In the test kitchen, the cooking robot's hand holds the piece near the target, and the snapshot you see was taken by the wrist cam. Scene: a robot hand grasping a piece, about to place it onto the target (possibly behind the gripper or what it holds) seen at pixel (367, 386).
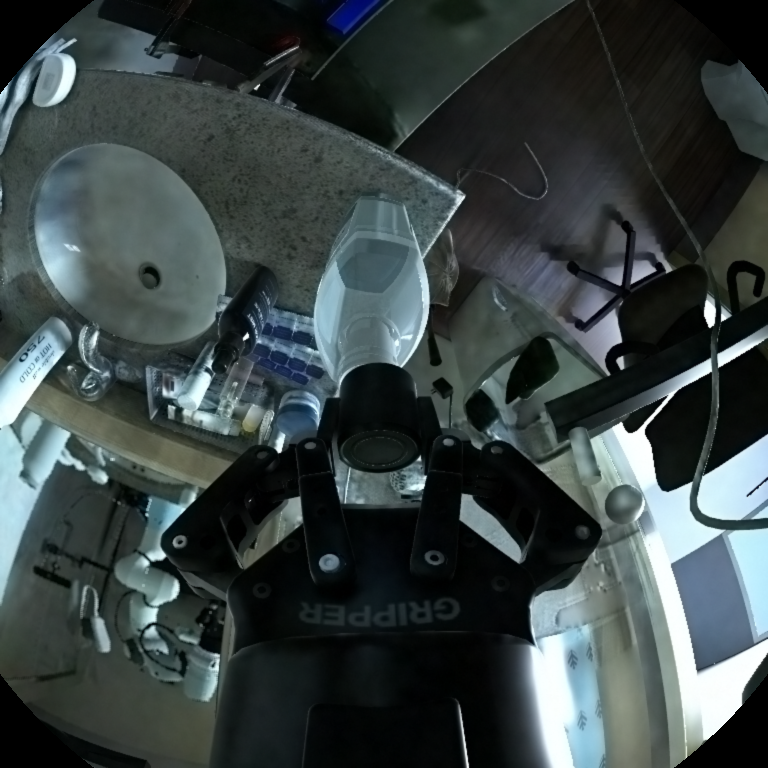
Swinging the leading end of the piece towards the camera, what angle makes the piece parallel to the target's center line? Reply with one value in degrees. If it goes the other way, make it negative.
-2

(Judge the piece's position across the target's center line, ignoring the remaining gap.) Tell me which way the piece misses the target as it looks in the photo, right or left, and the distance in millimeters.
Right, 5.5 millimeters

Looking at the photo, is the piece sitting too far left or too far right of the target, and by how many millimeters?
Too far right, 5.5 mm

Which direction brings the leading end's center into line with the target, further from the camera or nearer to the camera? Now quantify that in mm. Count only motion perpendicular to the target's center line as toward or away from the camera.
Further, 1.7 mm

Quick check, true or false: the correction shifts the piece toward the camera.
False

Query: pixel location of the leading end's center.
(377, 390)

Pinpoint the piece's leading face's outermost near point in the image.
(378, 361)

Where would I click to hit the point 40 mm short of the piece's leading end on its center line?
(379, 451)

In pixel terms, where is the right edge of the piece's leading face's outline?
(415, 390)

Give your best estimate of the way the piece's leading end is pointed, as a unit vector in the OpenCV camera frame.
[-0.02, -0.71, 0.71]

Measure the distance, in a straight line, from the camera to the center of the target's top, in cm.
18.6 cm

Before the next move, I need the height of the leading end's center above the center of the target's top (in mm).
4.9 mm

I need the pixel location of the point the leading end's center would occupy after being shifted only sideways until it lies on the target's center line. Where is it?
(367, 392)

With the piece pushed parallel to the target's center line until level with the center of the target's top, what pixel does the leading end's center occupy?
(377, 384)

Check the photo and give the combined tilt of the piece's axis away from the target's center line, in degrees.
2°
